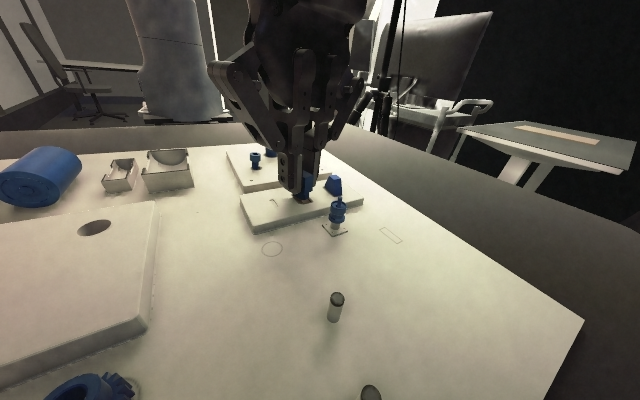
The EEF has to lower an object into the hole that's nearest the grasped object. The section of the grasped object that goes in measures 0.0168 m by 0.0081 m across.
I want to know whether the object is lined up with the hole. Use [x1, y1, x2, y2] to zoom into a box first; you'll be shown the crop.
[250, 160, 350, 260]
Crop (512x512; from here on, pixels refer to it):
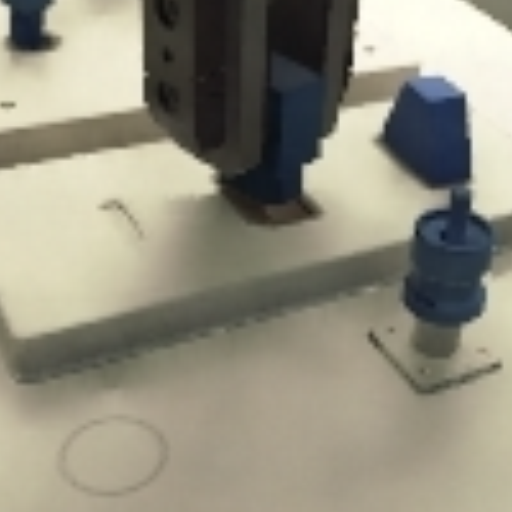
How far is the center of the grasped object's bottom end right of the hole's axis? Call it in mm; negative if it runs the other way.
-1
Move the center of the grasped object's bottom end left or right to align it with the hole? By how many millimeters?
1 mm right
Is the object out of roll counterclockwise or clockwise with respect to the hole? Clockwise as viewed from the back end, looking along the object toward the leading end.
Counterclockwise
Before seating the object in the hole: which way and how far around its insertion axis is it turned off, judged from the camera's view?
counterclockwise 22°
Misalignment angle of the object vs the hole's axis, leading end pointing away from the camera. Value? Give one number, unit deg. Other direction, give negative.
-1
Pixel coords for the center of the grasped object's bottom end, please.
(256, 186)
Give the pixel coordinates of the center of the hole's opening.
(263, 192)
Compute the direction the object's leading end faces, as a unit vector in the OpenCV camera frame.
[-0.09, 0.85, 0.53]
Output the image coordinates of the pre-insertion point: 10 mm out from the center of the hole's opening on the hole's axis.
(266, 148)
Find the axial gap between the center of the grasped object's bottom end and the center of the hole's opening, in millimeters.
1
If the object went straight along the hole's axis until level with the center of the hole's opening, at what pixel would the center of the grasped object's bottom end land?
(256, 189)
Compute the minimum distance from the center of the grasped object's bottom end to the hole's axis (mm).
2
